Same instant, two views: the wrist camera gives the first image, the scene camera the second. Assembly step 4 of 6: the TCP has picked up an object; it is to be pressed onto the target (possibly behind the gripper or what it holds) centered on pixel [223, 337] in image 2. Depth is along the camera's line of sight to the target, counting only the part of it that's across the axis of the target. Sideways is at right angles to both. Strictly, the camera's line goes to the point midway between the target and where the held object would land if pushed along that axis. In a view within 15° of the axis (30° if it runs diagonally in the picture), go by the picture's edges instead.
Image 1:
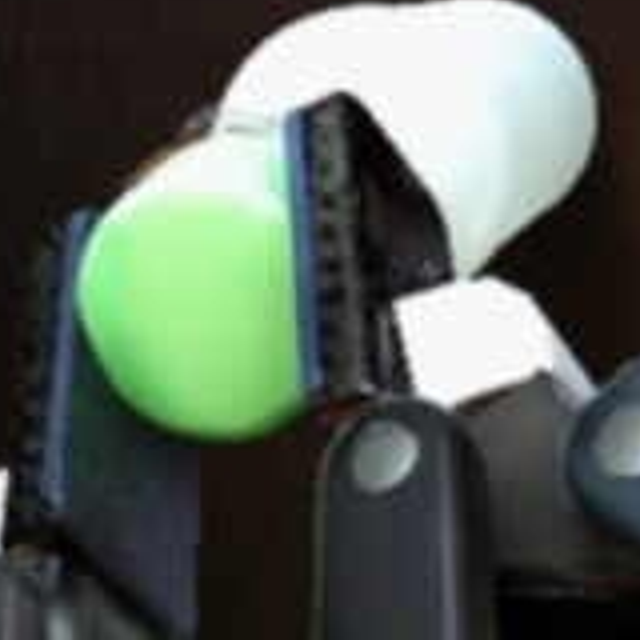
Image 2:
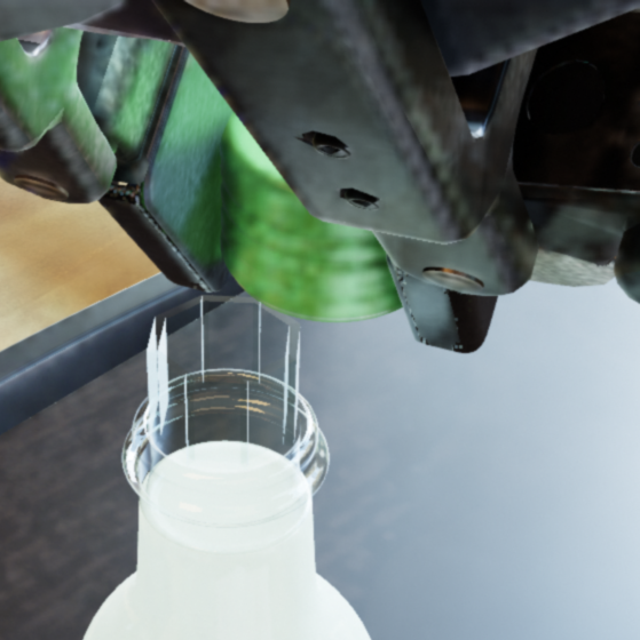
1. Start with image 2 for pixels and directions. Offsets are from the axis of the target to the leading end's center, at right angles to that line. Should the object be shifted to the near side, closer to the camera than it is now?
No
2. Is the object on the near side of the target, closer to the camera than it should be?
Yes
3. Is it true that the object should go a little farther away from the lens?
Yes
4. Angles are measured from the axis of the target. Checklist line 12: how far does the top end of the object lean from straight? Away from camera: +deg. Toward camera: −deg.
-9°
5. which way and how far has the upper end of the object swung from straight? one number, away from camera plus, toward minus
-9°
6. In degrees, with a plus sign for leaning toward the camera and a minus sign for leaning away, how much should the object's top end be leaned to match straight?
-9°
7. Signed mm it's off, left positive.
-12.9 mm
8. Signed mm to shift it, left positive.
12.9 mm
